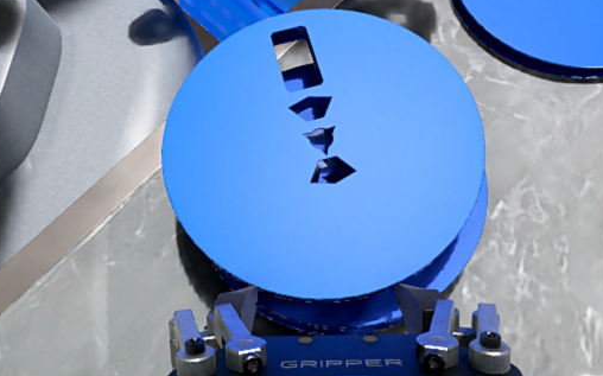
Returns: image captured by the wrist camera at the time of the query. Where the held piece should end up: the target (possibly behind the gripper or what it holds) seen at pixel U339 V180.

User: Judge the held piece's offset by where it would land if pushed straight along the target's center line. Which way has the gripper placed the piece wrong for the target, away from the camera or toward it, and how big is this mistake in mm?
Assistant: Away from the camera, 10.1 mm.
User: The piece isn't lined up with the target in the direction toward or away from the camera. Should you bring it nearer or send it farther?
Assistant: Nearer
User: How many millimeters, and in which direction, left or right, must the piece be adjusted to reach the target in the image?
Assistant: 11.3 mm, right
